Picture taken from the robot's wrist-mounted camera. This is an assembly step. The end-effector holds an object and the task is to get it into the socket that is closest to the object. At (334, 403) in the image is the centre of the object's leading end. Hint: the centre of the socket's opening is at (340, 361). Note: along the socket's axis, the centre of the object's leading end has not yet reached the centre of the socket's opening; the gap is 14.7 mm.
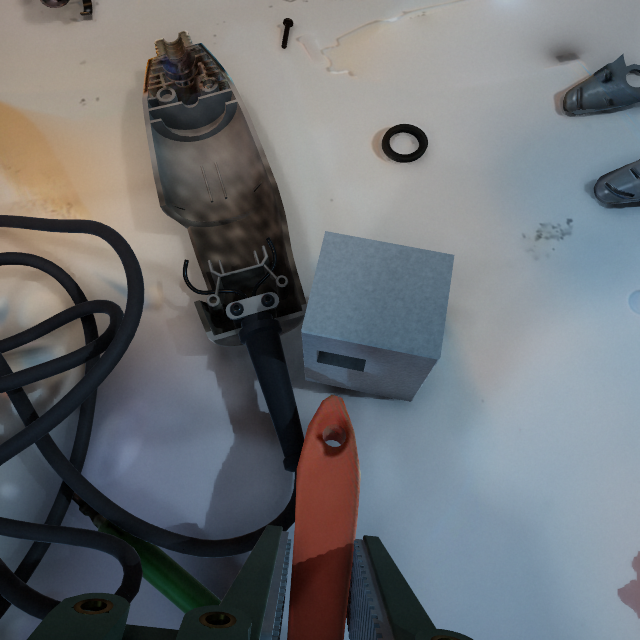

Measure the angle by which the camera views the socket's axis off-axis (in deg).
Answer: 72°

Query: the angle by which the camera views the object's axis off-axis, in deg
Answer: 62°

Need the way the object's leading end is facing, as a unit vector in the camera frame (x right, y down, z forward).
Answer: [0.12, -0.80, 0.59]

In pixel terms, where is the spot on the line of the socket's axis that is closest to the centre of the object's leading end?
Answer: (332, 400)

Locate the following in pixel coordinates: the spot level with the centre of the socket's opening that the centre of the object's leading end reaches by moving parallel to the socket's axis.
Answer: (342, 364)

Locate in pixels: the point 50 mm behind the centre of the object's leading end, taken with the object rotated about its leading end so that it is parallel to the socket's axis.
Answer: (303, 553)

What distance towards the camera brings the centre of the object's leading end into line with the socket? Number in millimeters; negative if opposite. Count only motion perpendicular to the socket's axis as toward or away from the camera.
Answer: +3

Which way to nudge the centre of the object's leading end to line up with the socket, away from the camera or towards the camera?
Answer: towards

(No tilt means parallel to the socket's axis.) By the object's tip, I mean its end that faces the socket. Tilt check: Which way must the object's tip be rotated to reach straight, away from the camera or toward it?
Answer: The tip must be rotated 15° toward the camera.

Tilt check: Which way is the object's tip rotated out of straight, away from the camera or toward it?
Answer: The tip is rotated 15° away from the camera.

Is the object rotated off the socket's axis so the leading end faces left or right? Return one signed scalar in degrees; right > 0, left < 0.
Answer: -4

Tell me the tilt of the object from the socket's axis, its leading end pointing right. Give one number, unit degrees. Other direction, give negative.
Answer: -4
